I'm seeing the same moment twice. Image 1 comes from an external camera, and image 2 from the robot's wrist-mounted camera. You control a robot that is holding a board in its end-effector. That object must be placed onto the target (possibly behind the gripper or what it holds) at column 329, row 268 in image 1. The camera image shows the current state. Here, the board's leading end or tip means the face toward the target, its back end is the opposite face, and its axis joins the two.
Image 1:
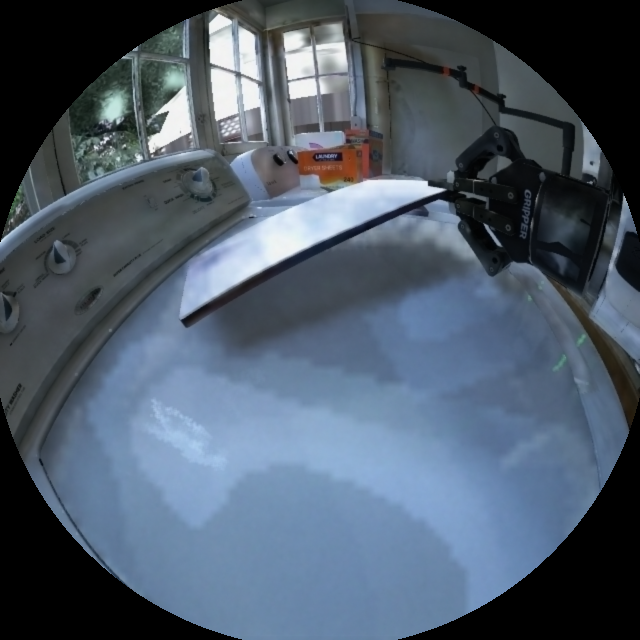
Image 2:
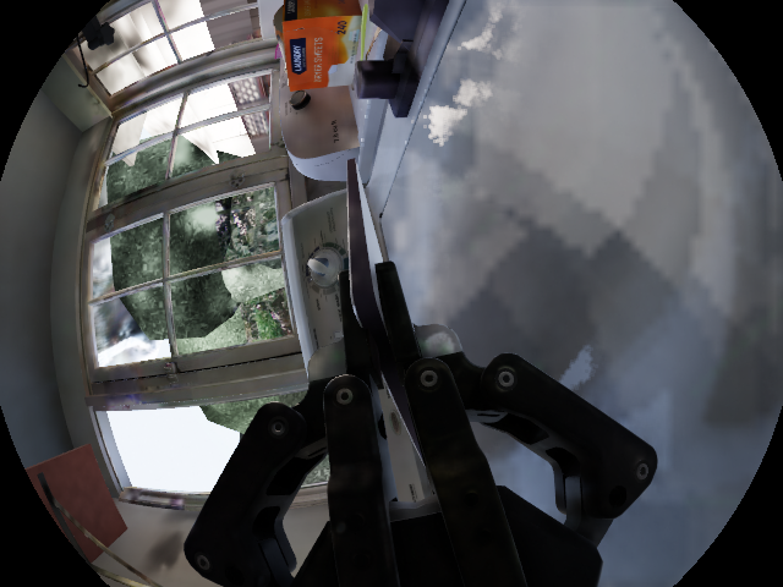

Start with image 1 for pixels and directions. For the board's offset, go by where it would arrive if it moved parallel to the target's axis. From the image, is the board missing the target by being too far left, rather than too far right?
Yes

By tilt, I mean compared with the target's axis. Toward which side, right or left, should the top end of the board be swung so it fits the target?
right

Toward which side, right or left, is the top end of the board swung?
left

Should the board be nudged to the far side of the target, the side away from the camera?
No

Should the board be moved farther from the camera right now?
No

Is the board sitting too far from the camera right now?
Yes
